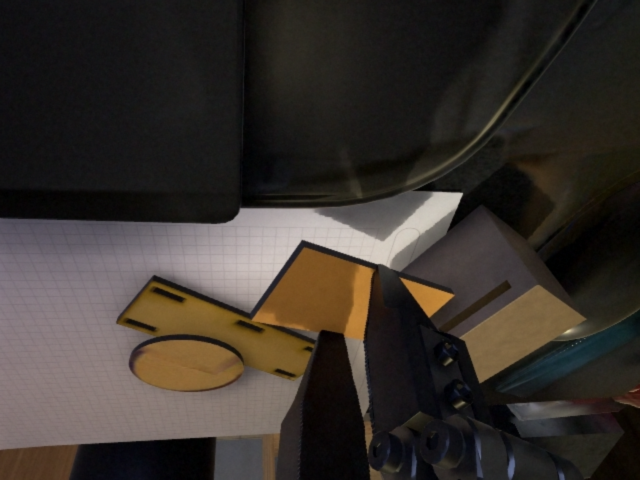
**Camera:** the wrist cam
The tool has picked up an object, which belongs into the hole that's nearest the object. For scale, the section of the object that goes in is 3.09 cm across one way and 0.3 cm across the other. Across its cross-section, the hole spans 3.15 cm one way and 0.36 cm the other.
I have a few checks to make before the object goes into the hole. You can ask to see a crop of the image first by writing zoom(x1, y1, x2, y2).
zoom(180, 100, 520, 440)
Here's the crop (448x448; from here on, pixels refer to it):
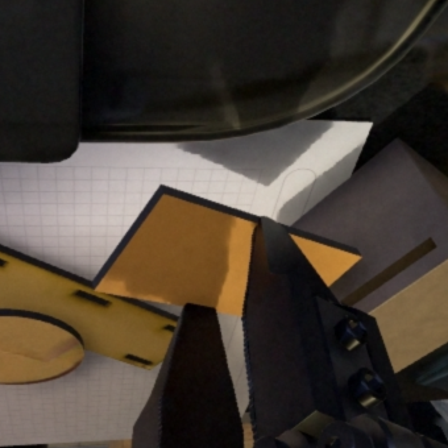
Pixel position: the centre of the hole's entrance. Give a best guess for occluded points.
[385, 275]
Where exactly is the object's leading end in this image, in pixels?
[322, 288]
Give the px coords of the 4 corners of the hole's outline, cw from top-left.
[340, 301], [430, 236], [437, 246], [344, 311]
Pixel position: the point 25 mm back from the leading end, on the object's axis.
[253, 270]
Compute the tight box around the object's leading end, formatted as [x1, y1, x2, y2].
[286, 248, 362, 324]
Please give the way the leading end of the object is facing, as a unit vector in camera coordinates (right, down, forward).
[0.82, 0.27, 0.51]
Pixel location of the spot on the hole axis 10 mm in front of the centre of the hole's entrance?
[364, 263]
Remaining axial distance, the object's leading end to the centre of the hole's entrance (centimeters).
1.21 cm
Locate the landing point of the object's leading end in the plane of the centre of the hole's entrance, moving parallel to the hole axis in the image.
[349, 301]
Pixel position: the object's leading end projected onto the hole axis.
[359, 260]
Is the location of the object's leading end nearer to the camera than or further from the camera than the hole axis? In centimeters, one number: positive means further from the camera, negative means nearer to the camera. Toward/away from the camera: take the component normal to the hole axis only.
0.69
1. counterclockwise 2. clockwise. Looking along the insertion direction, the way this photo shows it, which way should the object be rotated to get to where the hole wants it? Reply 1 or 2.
2
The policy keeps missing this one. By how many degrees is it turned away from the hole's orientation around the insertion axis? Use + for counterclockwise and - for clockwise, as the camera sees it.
2.0°
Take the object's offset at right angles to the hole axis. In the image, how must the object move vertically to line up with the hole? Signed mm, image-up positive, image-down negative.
+11.2 mm
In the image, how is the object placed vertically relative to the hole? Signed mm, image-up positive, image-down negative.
-11.2 mm
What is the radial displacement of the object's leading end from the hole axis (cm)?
1.32
